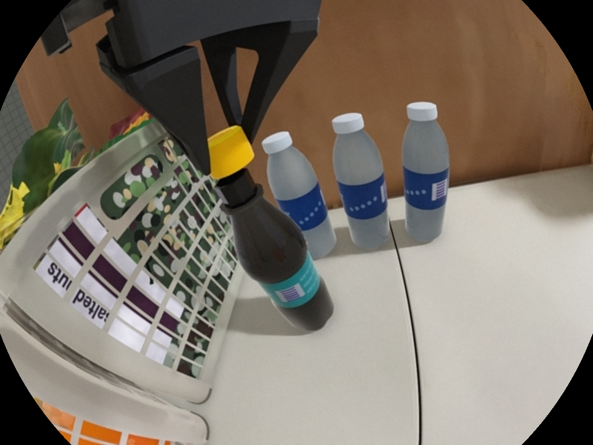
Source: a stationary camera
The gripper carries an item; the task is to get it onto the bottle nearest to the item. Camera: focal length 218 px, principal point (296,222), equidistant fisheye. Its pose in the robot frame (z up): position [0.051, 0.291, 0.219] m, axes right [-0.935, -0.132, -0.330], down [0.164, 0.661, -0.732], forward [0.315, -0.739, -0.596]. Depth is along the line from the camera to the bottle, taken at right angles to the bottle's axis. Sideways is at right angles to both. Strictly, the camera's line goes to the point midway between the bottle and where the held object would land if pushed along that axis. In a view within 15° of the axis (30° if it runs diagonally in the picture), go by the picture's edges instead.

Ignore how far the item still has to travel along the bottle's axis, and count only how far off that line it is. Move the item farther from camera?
Yes
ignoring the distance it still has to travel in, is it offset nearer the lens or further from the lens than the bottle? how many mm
nearer the lens, 3.2 mm
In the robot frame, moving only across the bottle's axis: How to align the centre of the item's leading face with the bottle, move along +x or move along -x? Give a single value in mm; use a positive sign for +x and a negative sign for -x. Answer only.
5.6
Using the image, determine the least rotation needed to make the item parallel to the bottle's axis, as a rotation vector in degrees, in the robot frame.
[1, 0, 0]
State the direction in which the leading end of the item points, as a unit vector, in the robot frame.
[0.01, -0.02, -1.00]
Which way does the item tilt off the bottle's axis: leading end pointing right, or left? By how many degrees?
0°
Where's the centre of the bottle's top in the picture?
(230,177)
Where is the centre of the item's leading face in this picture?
(232,165)
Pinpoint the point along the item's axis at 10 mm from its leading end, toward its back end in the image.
(224,150)
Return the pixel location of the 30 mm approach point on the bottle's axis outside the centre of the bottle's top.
(206,133)
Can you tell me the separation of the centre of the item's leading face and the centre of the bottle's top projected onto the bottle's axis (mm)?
7.1
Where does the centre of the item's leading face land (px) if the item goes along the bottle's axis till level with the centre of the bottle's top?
(237,175)
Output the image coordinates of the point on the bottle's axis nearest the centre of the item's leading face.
(224,167)
